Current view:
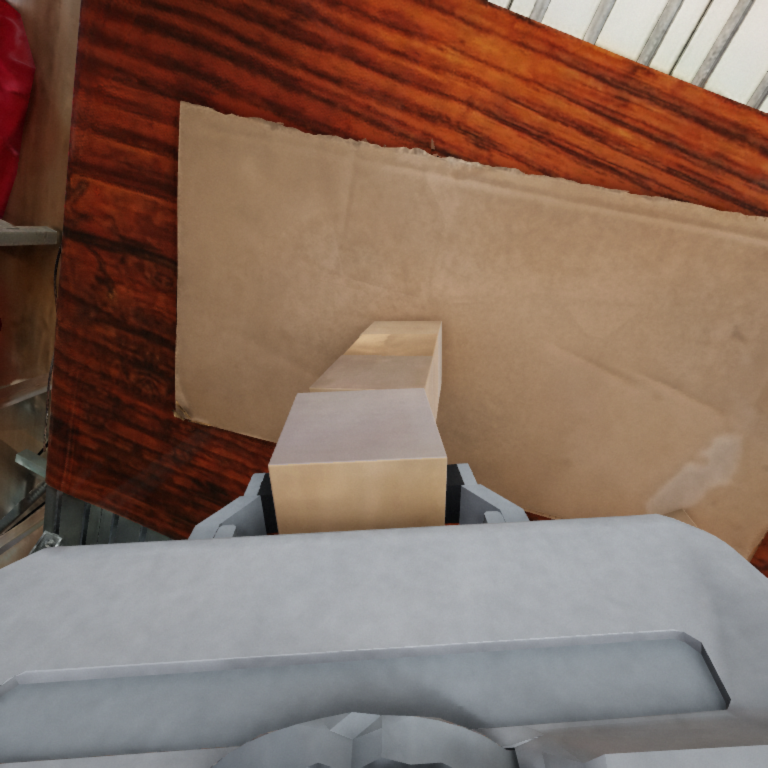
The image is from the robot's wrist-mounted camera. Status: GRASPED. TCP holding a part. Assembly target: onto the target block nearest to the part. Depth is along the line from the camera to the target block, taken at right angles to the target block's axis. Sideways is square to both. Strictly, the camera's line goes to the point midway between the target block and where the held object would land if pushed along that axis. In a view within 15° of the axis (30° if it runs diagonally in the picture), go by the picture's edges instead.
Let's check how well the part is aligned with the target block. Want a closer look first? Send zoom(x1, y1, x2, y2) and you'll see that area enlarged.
zoom(260, 340, 500, 580)
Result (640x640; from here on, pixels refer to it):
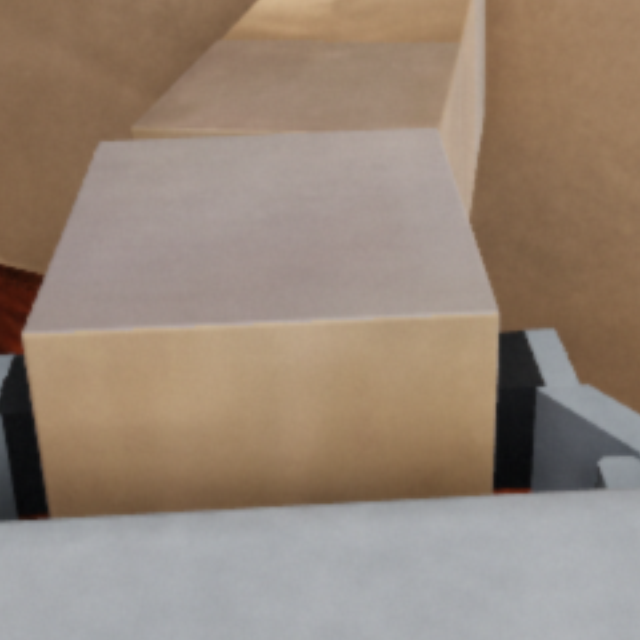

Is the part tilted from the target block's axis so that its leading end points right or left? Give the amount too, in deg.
Left, 12 degrees

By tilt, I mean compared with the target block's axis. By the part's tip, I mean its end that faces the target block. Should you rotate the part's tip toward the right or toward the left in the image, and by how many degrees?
Toward the right, 12°

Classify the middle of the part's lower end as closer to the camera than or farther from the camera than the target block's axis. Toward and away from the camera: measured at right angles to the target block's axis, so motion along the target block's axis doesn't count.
Closer

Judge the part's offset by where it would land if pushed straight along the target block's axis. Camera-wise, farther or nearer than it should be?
Nearer

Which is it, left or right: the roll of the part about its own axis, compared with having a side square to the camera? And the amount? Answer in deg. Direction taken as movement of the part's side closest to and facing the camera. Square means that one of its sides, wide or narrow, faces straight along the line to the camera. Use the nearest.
Left, 4 degrees

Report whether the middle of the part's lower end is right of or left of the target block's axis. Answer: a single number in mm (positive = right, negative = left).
-1.7

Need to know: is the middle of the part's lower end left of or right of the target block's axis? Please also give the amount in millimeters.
Left, 1.7 mm
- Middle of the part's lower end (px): (276, 286)
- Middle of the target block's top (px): (289, 280)
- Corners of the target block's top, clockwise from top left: (127, 126), (441, 133), (443, 427), (158, 406)
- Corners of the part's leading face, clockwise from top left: (98, 138), (437, 126), (434, 417), (131, 430)
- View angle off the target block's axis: 31 degrees
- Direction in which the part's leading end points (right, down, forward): [-0.03, -0.38, 0.93]
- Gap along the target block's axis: 9.2 mm
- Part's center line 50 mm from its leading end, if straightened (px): (196, 459)
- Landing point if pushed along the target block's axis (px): (287, 263)
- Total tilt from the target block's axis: 12 degrees
